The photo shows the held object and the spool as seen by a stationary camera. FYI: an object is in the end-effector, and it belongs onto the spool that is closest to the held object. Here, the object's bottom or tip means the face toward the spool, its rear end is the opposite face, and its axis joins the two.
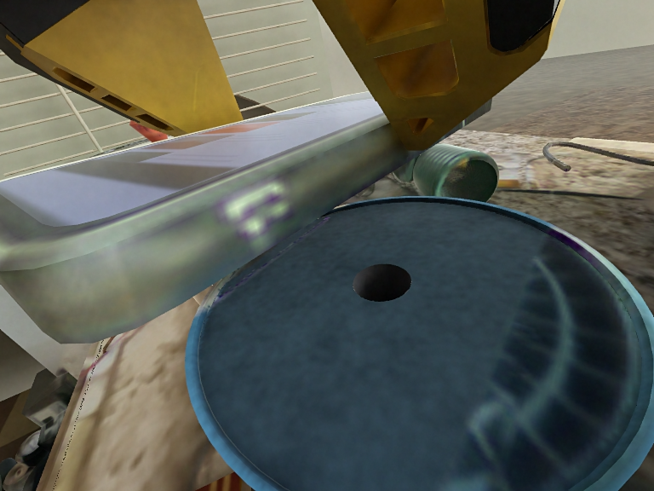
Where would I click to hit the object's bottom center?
[319, 151]
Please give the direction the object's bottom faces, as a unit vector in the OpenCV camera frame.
[0.15, 0.86, 0.48]
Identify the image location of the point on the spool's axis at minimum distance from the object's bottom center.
[365, 166]
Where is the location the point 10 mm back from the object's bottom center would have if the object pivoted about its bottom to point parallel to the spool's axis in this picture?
[313, 122]
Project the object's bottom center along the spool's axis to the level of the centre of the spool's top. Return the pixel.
[339, 243]
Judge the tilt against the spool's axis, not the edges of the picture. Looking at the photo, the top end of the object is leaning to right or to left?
right
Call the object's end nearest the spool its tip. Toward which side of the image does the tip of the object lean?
Left
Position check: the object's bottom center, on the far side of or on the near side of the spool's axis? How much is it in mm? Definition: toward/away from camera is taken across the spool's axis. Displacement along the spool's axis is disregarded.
far side, 29.0 mm
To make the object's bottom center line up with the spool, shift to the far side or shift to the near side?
near side
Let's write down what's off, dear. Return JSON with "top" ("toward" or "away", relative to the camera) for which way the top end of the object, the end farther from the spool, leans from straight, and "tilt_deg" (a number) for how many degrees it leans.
{"top": "away", "tilt_deg": 3}
